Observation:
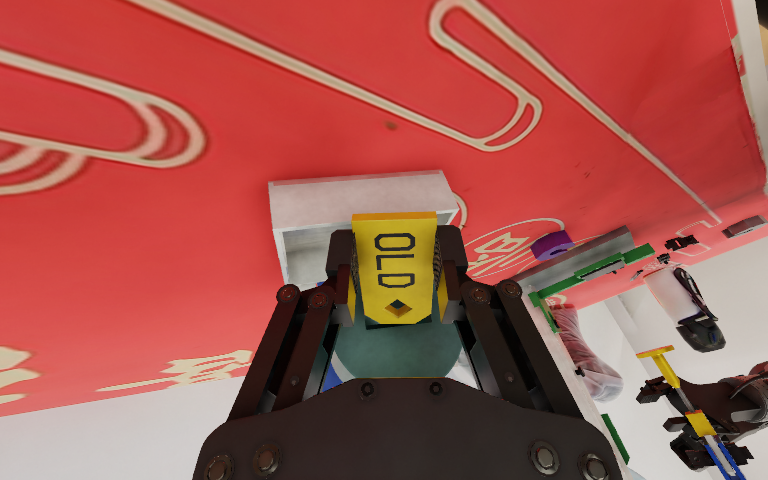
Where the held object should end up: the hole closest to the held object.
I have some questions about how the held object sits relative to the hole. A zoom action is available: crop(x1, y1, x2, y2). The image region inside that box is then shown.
crop(310, 190, 510, 390)
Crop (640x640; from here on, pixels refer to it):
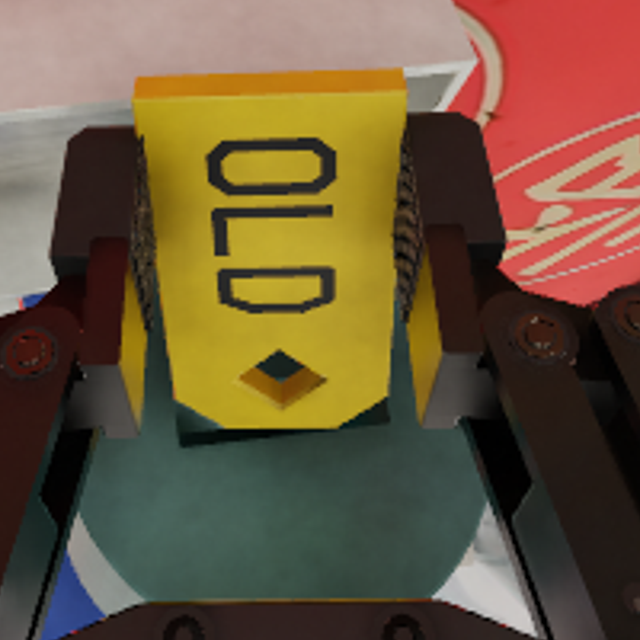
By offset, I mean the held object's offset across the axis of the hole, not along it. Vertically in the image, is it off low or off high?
Low
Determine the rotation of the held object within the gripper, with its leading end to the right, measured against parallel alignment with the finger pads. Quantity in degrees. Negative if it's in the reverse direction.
0
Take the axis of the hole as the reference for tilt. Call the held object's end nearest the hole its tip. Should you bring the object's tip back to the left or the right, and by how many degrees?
The left, 12°
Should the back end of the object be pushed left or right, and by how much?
Right, 12°
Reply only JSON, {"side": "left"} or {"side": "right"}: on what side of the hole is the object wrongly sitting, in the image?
{"side": "left"}
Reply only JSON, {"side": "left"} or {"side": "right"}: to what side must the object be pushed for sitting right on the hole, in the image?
{"side": "right"}
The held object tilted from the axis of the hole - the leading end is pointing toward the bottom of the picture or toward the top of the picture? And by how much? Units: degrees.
Down, 21°
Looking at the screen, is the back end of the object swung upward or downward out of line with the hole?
upward
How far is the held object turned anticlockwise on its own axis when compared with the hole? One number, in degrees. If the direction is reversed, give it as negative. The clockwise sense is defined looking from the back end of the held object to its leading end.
-12
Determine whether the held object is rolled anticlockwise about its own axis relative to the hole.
No
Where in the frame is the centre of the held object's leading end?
(281, 415)
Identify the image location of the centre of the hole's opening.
(282, 406)
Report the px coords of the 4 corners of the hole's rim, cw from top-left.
(171, 389), (378, 368), (391, 423), (179, 448)
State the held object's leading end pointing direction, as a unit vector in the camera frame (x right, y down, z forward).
[0.05, 0.78, 0.62]
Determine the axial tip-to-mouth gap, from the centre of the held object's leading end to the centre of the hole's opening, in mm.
8.6 mm
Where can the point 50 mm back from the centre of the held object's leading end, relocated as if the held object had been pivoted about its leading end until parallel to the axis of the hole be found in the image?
(377, 279)
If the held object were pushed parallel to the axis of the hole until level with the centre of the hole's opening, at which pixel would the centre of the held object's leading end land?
(270, 430)
